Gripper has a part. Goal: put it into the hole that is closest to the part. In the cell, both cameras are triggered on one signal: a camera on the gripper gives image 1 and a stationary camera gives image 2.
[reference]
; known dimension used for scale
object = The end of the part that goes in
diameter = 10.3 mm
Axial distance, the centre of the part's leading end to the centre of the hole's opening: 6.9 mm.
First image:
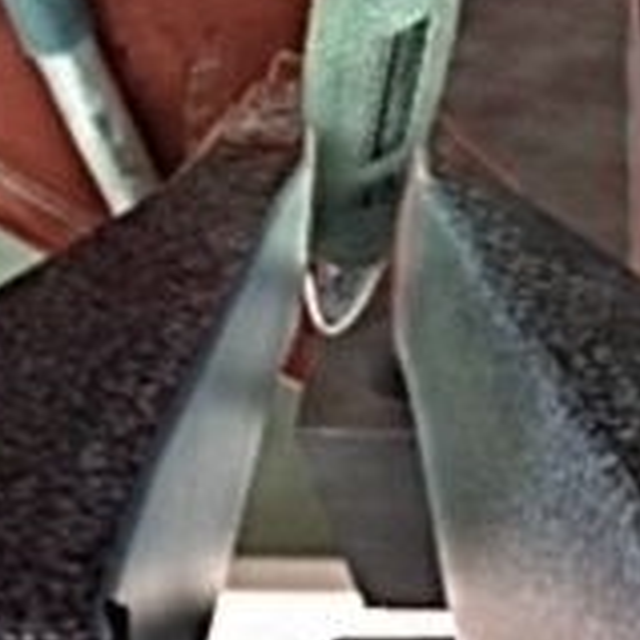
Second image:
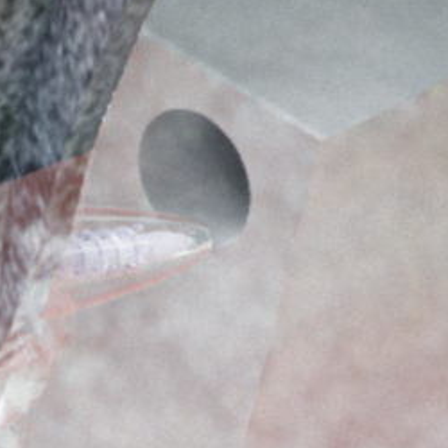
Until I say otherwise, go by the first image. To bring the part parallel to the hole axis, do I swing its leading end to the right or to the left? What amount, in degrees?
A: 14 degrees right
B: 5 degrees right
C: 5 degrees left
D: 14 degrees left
A

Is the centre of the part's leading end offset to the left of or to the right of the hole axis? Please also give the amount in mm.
left, 7.1 mm

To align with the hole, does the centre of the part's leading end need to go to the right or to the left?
right

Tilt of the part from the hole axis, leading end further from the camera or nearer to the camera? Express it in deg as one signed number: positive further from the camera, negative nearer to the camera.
11

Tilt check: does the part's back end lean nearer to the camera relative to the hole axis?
yes

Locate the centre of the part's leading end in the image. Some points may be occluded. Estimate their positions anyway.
[329, 321]

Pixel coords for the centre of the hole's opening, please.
[411, 355]

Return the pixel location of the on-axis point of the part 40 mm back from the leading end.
[375, 62]

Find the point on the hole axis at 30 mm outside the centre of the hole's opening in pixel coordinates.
[360, 155]

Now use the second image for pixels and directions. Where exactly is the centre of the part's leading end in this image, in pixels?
[203, 240]

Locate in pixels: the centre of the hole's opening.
[193, 179]

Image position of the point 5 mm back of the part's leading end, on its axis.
[149, 247]

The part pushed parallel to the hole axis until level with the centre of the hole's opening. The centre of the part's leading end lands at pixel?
[262, 210]

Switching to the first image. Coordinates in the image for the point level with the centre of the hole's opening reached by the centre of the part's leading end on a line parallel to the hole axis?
[342, 362]
